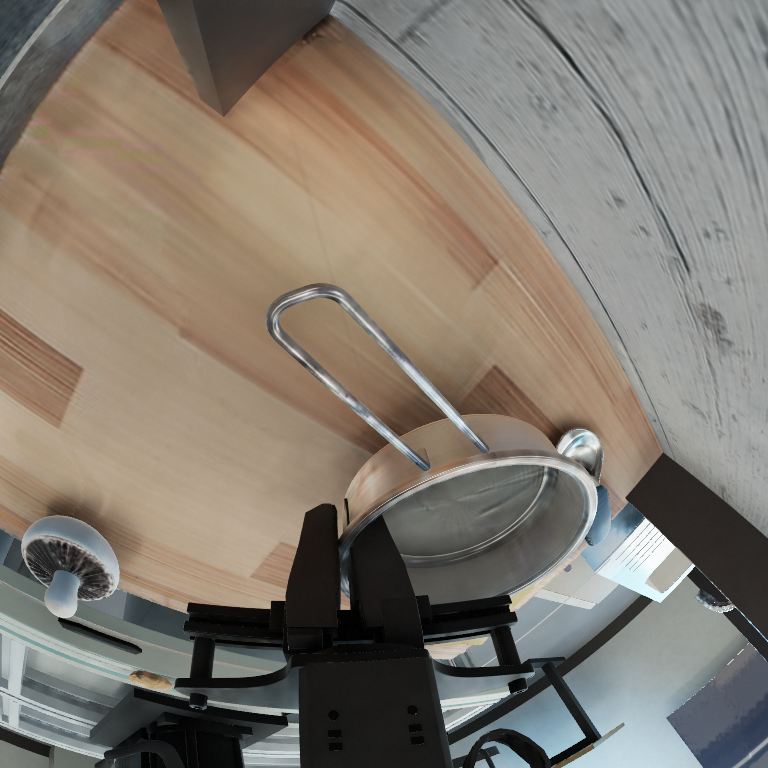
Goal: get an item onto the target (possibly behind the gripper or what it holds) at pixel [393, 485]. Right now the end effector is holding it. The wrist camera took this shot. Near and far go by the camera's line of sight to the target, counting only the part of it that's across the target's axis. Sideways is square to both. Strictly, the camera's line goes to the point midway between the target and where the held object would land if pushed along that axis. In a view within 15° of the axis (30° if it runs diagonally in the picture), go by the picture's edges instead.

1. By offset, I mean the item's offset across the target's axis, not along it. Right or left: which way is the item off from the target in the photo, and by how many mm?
Right, 19 mm
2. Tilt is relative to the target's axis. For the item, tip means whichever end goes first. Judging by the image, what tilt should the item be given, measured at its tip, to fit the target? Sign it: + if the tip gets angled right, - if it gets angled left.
-11°
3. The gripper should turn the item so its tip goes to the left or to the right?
So the tip goes to the left.
